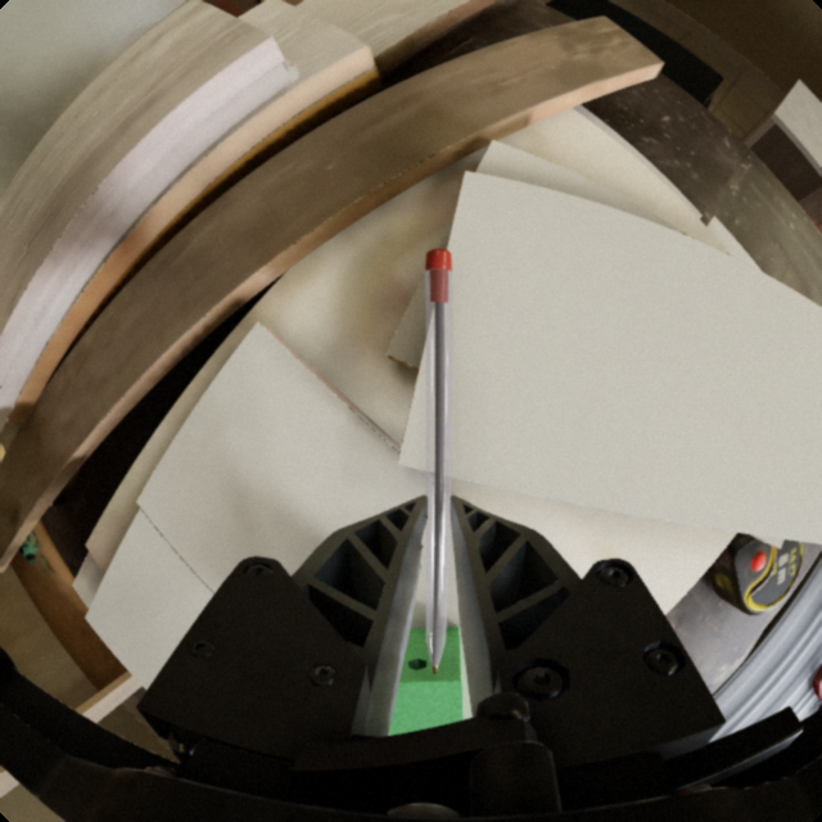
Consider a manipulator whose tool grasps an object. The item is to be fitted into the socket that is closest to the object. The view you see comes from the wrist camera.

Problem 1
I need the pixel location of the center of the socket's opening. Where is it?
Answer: (417, 664)
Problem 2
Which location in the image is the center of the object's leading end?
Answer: (434, 674)
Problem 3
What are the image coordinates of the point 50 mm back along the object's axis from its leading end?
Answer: (437, 569)
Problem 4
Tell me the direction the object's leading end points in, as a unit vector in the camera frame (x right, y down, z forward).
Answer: [0.01, 0.98, 0.19]
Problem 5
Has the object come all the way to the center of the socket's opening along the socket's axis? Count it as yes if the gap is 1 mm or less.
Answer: yes
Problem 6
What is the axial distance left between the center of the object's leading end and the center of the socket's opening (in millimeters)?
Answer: 1 mm
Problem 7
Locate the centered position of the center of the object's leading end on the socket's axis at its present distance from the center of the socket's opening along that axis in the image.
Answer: (417, 663)
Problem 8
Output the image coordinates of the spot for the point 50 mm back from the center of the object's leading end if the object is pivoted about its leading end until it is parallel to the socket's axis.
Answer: (425, 556)
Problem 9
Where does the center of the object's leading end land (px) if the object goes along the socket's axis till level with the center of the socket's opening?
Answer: (434, 675)
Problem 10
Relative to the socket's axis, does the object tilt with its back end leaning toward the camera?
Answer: yes
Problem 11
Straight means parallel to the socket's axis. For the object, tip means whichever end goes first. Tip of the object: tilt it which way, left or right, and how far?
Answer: 3.7° to the right
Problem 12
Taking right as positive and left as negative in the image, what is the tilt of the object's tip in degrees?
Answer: -3.7°
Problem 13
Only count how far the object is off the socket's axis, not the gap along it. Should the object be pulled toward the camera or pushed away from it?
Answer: pushed
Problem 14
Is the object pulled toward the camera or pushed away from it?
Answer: pulled
